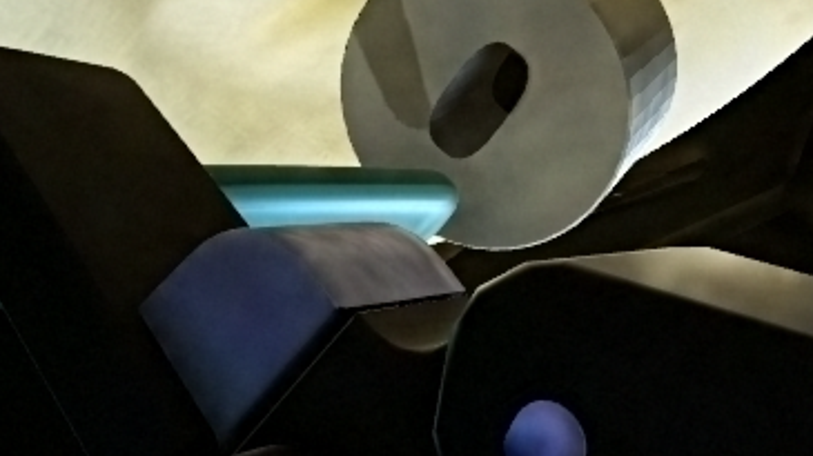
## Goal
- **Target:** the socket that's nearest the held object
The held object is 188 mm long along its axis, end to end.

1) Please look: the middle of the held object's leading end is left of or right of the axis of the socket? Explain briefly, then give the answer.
Leading end at [439, 212], socket at [477, 100]
Gap along the axis ≈ 2.3 mm
Pushed straight in, it lands at [445, 207]
Its miss has a component of 31.7 px left
Scale that way ≈ 6.26 px/mm
Offset = 31.7 / 6.26 = 5.1 mm
=> left
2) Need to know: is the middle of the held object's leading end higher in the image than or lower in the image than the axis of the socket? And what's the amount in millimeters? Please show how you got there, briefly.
Leading end at [439, 212], socket at [477, 100]
Gap along the axis ≈ 2.3 mm
Pushed straight in, it lands at [445, 207]
Its miss has a component of 110.5 px down in the image
Scale that way ≈ 6.45 px/mm
Offset = 110.5 / 6.45 = 17.1 mm
=> lower, 17.1 mm
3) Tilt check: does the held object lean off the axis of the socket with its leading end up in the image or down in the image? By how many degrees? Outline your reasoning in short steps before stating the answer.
Leading end at [439, 212]
30 mm back along its center line: [341, 218]
If it were straight, that would be at [353, 280]
The difference has a component of 57.3 px up in the image
At about 7.55 px/mm, that's 57.3 / 7.55 = 7.6 mm
Its rear end leans asin(7.6 / 30) = 15° that way, so its leading end points down in the image
=> down, 15 deg
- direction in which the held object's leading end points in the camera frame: [0.44, 0.14, 0.89]
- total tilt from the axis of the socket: 15 deg
